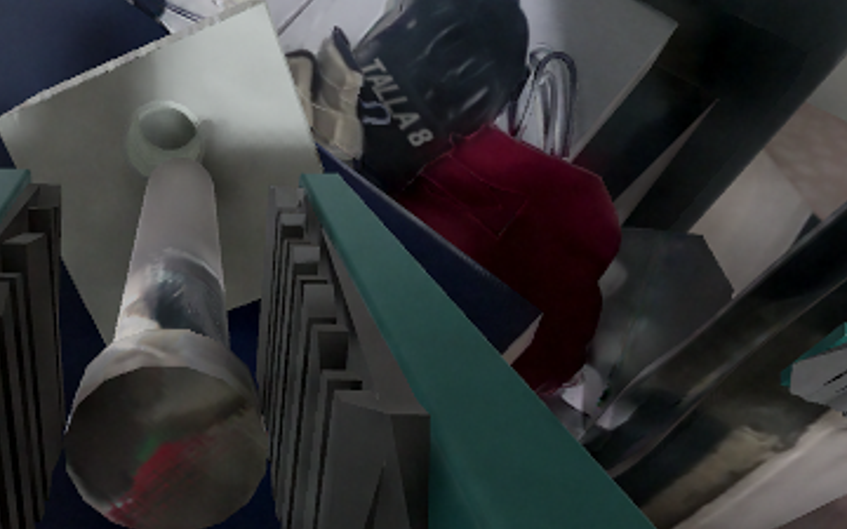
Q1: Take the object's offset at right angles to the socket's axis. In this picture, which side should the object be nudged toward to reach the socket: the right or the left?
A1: It should be nudged toward the left.
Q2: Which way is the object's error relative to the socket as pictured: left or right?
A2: Right
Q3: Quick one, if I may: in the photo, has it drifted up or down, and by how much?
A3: Down, 10.5 mm
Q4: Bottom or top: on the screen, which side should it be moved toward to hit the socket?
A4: top
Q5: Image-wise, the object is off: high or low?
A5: Low
